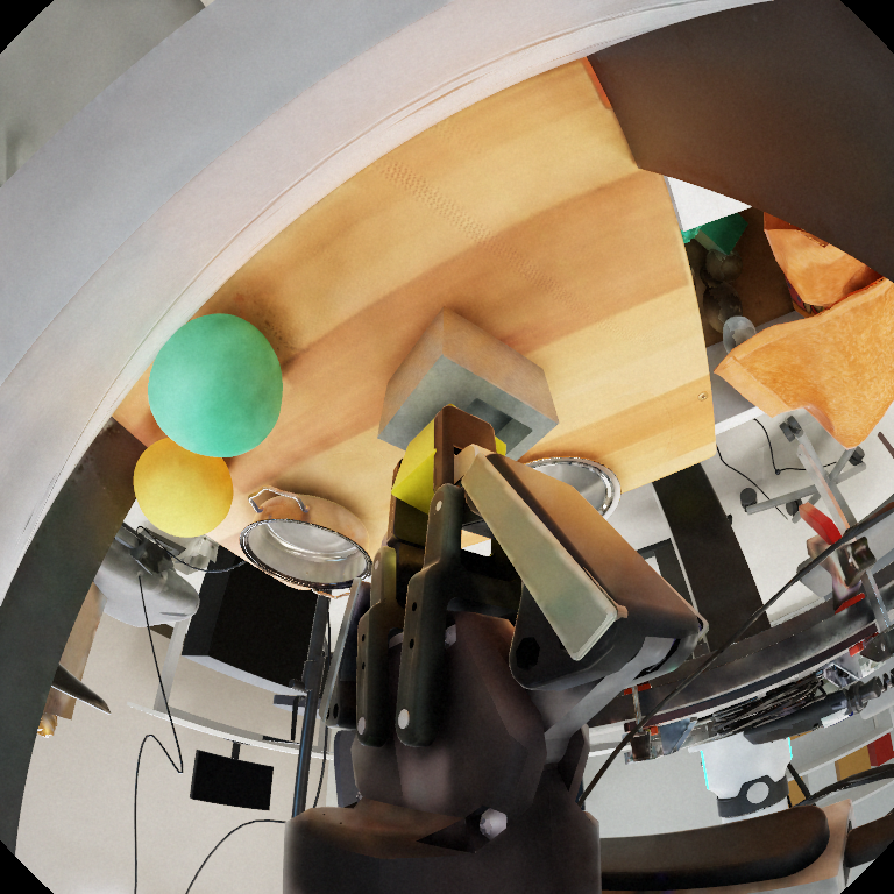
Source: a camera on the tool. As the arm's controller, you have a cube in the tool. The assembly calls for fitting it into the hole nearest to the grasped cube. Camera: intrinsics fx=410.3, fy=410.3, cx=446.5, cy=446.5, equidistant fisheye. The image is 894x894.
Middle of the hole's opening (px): (483, 436)
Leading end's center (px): (456, 444)
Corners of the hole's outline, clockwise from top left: (476, 397), (533, 429), (489, 469), (433, 443)
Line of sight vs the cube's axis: 40 deg
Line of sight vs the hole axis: 44 deg
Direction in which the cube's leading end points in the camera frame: [0.16, -0.63, 0.76]
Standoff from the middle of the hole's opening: 8 mm
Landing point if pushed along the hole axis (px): (456, 430)
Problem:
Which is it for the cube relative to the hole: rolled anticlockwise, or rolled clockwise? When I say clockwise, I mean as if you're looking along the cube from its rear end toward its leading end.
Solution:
Clockwise
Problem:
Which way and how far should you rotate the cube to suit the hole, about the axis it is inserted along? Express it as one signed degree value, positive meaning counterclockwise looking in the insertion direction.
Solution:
+3°
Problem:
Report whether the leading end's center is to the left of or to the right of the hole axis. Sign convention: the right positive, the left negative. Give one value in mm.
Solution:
-11
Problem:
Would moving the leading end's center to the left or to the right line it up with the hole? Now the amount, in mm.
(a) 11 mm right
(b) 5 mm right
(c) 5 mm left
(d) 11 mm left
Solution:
a
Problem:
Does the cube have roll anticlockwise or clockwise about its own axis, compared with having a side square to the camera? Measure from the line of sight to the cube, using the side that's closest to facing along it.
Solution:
Clockwise
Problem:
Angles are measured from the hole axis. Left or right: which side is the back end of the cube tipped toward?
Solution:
Left
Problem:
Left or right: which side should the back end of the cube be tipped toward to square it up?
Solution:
Right
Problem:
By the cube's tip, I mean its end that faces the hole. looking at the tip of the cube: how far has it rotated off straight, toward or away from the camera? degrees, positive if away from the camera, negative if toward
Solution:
+6°
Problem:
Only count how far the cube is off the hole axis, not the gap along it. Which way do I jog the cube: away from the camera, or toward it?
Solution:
away
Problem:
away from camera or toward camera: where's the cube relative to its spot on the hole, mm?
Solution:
toward camera, 5 mm
